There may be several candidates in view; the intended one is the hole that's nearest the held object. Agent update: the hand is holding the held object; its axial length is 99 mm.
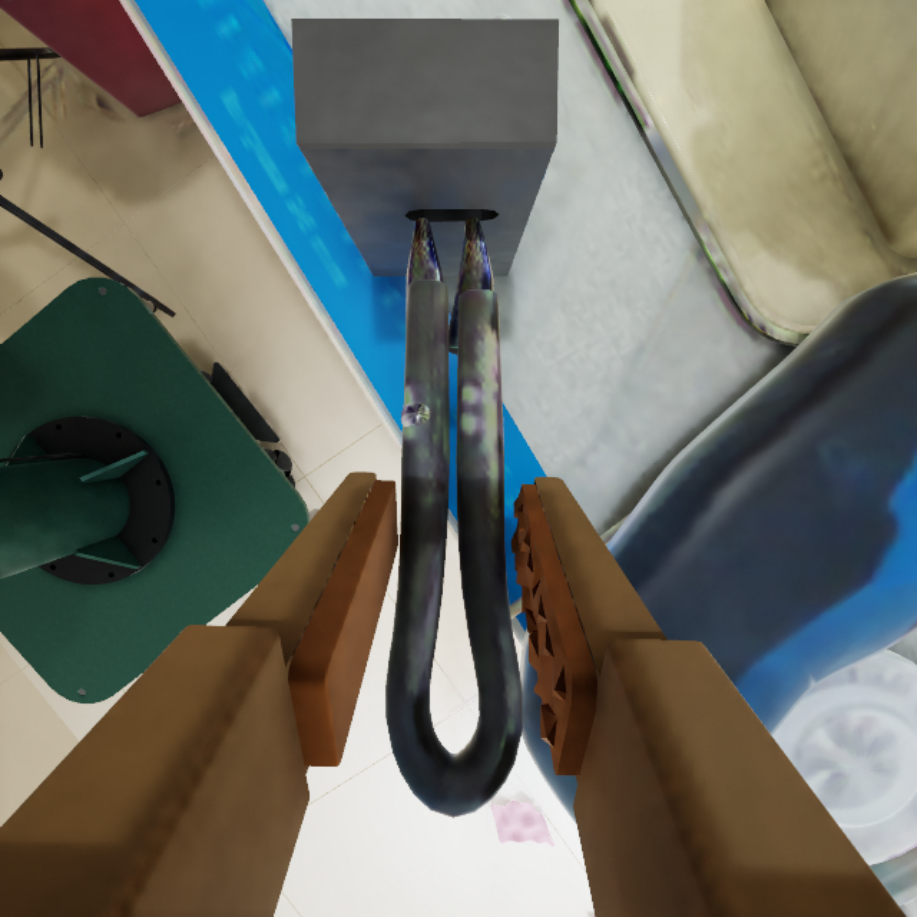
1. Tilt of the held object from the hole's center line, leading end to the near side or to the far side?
far side
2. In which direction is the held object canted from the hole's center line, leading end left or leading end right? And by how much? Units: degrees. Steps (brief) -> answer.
Leading end at (447, 218)
50 mm back along its center line: (447, 468)
If it were straight, that would be at (449, 472)
The difference has a component of 1.0 px left
At about 5.33 px/mm, that's 1.0 / 5.33 = 0.2 mm
Its tail end leans asin(0.2 / 50) = 0° that way
So: 0 degrees
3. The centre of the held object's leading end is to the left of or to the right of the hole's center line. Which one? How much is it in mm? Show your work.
Leading end at (447, 218), hole at (451, 215)
Gap along the axis ≈ 0.8 mm
Pushed straight in, it lands at (447, 214)
Its miss has a component of 4.3 px left
Scale that way ≈ 5.1 px/mm
Offset = 4.3 / 5.1 = 0.8 mm
So: left, 0.8 mm
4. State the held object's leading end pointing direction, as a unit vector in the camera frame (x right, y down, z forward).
[-0.01, -0.97, 0.23]
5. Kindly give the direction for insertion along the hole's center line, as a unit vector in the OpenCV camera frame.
[0.00, -1.00, -0.09]
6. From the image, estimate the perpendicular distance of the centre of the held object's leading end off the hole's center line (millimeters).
0.9 mm
